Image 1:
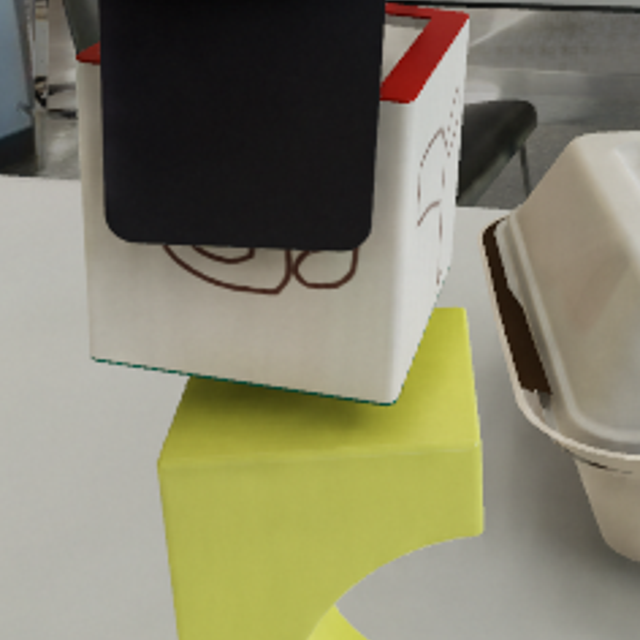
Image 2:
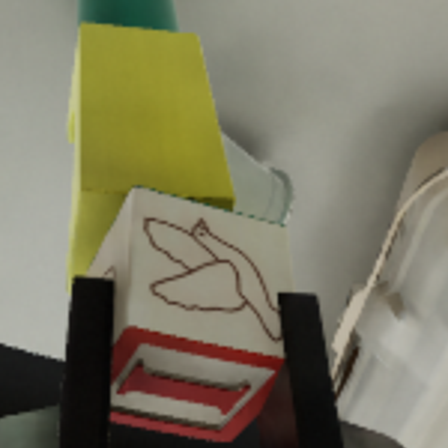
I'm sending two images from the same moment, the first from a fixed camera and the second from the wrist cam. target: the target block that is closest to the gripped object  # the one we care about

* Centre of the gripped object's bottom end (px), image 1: (288, 306)
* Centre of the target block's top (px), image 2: (148, 251)
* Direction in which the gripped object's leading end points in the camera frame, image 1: [-0.08, 0.93, 0.35]
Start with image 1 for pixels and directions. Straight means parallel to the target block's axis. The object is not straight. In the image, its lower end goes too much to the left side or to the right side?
left
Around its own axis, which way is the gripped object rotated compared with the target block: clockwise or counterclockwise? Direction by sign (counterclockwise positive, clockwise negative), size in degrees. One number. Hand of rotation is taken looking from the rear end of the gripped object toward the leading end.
-12
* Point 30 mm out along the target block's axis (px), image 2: (164, 375)
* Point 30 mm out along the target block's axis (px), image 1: (311, 85)
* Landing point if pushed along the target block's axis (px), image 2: (179, 236)
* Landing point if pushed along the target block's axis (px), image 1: (291, 350)
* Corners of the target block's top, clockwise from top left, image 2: (79, 189), (238, 199), (208, 303), (66, 296)
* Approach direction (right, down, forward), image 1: [0.02, 0.96, 0.27]
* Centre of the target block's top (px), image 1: (330, 371)
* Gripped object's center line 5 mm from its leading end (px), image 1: (288, 263)
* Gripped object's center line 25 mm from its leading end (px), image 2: (183, 367)
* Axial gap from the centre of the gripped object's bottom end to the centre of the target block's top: 5 mm
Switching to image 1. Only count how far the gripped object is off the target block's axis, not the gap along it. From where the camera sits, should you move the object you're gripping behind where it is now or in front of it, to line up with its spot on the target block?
In front
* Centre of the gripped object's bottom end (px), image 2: (182, 255)
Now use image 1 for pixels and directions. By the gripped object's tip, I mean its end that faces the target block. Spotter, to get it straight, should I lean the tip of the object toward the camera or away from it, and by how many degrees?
Toward the camera, 6°
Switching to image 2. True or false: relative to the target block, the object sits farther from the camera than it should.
False
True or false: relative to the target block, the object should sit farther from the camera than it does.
True
